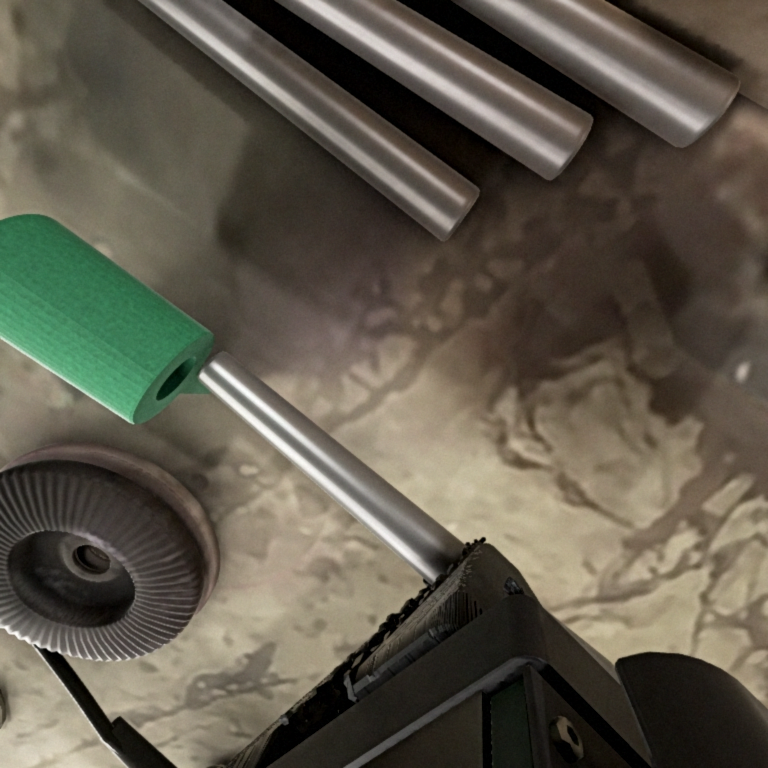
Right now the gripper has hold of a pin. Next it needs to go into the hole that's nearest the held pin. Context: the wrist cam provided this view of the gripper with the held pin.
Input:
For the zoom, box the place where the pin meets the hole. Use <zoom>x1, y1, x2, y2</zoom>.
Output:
<zoom>80, 240, 350, 510</zoom>
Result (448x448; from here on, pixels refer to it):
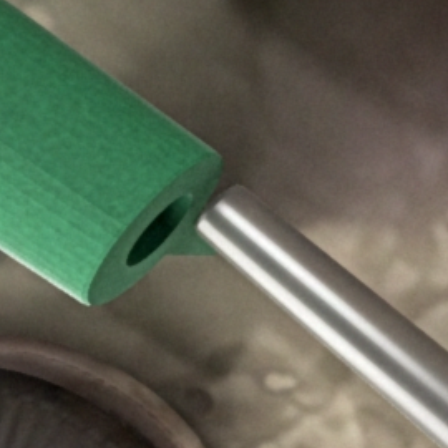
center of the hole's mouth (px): (160, 229)
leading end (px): (216, 206)
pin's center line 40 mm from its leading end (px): (403, 363)
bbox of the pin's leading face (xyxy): [191, 182, 240, 229]
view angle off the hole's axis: 77°
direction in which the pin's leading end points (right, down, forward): [-0.74, -0.66, -0.11]
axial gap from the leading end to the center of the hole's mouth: 3.3 mm
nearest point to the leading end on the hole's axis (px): (179, 242)
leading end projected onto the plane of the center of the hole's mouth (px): (198, 193)
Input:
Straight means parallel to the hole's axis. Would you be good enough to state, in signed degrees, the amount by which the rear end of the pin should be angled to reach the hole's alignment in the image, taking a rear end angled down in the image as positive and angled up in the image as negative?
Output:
-5°
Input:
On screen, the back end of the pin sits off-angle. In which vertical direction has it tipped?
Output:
Down
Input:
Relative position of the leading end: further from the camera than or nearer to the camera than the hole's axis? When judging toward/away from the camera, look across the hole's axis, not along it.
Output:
further
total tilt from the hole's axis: 5°
